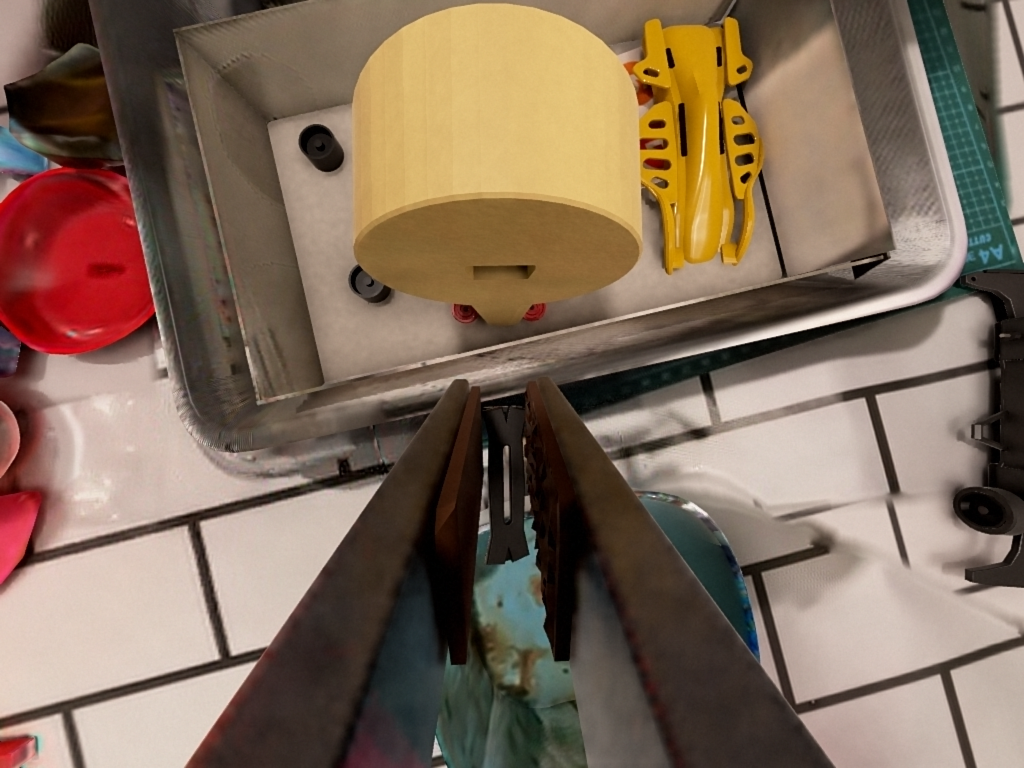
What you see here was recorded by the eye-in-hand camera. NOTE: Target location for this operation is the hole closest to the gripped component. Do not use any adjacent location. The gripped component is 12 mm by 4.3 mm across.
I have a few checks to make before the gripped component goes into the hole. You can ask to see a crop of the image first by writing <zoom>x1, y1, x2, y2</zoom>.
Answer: <zoom>340, 200, 740, 600</zoom>
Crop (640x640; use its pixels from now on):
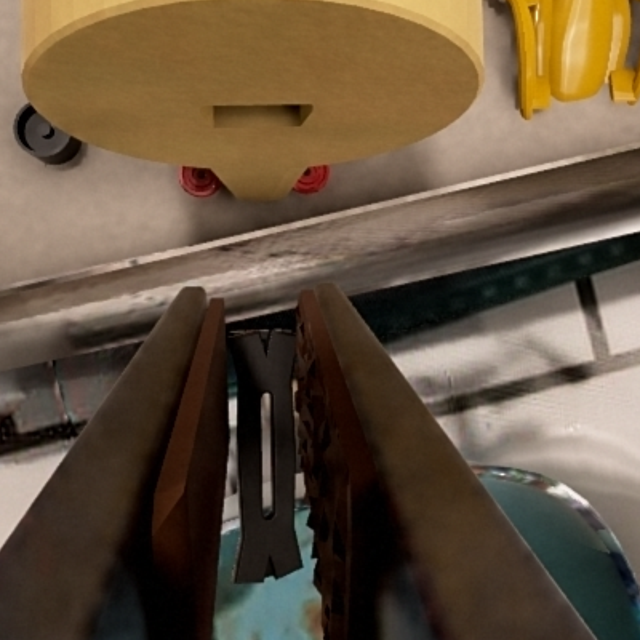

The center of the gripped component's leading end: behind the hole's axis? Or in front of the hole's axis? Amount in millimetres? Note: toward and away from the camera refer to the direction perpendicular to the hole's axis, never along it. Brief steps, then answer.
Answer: Leading end at [261, 329], hole at [256, 116]
Gap along the axis ≈ 34.6 mm
Pushed straight in, it lands at [257, 117]
Its miss has a component of 0.9 px away from the viewer
Scale that way ≈ 2.16 px/mm
Offset = 0.9 / 2.16 = 0.4 mm
Answer: 0.4 mm behind

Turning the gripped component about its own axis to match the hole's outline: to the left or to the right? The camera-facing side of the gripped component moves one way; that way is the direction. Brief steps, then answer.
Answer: Across its leading end, its midline runs from [225, 330] to [294, 327]
Matched to the hole, that would run from [224, 329] to [298, 328]
So it's rolled about 22° to the right
Answer: Left

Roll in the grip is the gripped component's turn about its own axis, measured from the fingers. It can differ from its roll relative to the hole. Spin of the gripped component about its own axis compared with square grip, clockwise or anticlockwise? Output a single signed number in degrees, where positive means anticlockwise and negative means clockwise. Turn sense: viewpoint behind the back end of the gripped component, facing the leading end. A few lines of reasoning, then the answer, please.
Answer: Across its leading end, its midline runs from [225, 330] to [294, 327]
Square in the fingers, that would run from [224, 329] to [298, 328]
So it's rolled about 21° clockwise
Answer: -21

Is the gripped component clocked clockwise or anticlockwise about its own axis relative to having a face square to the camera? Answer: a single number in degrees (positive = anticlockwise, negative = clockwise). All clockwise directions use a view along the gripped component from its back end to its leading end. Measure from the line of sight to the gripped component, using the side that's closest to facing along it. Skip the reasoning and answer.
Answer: -21
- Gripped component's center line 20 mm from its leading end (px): [263, 452]
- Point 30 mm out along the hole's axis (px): [260, 300]
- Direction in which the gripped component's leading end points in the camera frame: [-0.02, -1.00, 0.00]
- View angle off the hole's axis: 70°
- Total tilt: 1°
